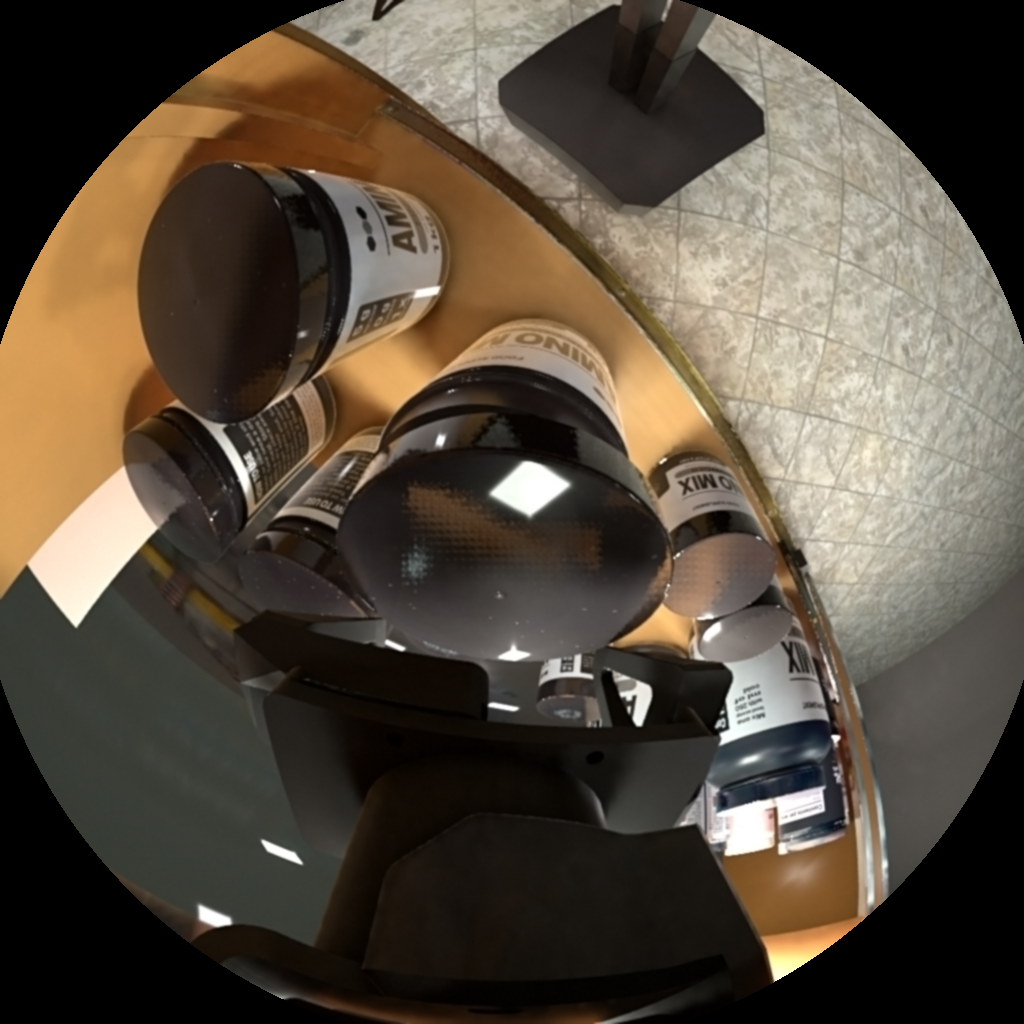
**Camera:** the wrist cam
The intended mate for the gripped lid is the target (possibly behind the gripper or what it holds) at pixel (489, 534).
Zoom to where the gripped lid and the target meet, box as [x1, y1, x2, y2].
[300, 330, 810, 840]
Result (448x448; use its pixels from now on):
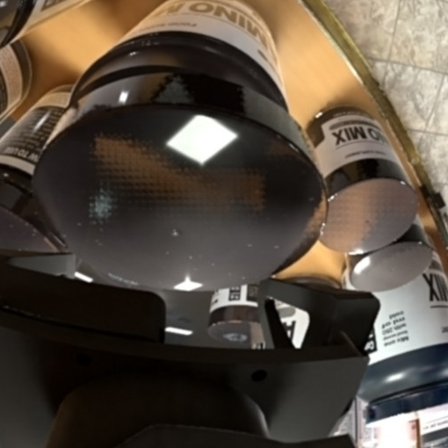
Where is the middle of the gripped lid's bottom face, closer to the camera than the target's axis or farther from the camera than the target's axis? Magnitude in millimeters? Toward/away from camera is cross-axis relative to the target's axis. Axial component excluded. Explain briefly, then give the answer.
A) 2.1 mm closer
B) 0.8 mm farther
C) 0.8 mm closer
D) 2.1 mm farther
Leading end at [180, 196], target at [166, 179]
Gap along the axis ≈ 10.2 mm
Pushed straight on, it lands at [184, 181]
Its miss has a component of 3.3 px closer to the camera
Scale that way ≈ 1.54 px/mm
Offset = 3.3 / 1.54 = 2.1 mm
Answer: A
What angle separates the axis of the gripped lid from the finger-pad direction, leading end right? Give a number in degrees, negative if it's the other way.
1
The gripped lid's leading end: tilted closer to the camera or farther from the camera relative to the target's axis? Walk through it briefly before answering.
If it were straight, the gripped lid would be seen about 46° from end-on
It's seen about 51° from end-on
Its rear end leans 51 - 46 = 5° farther from the camera, so its leading end points closer to the camera
Answer: closer
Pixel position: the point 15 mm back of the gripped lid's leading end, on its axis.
[177, 224]
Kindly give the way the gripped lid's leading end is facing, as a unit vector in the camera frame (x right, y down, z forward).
[0.07, -0.69, 0.72]
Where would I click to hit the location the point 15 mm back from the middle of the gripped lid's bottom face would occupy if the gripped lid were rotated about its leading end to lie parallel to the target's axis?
[173, 221]
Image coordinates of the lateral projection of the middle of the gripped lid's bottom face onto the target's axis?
[161, 194]
